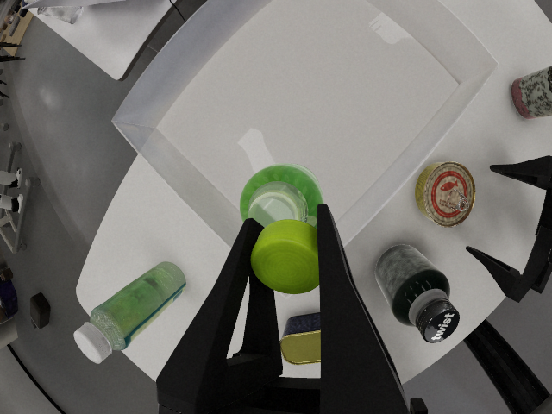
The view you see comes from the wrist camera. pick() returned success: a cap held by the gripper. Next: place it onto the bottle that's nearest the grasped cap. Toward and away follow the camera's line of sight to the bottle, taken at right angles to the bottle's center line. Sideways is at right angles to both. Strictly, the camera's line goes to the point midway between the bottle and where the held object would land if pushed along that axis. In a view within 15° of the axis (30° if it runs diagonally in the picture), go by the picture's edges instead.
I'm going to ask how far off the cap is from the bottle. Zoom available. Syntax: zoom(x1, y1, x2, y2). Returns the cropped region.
zoom(240, 160, 400, 320)
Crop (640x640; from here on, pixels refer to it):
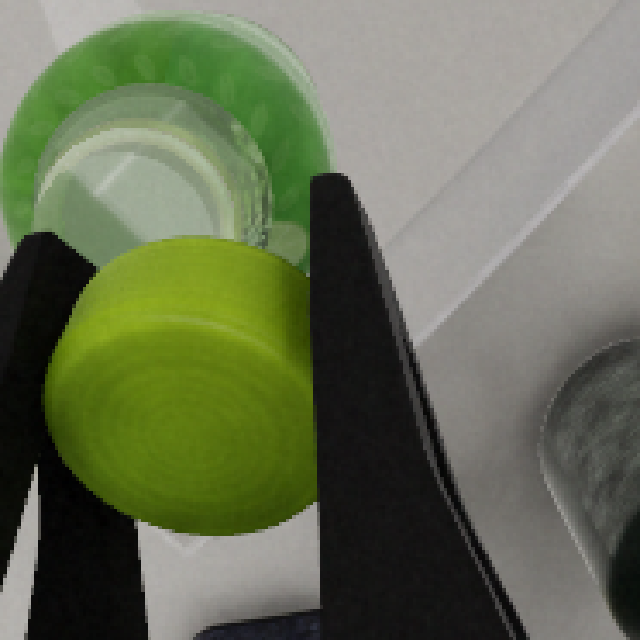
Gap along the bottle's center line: 31.4 mm
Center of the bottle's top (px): x=121, y=246
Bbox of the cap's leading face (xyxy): [70, 235, 356, 468]
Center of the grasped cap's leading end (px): x=210, y=362

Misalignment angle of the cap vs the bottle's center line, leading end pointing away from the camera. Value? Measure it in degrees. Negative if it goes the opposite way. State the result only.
-19

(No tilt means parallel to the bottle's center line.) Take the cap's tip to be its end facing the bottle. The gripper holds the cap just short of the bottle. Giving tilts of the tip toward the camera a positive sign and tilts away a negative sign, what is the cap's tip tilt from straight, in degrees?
+19°
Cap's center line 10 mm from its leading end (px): x=191, y=425
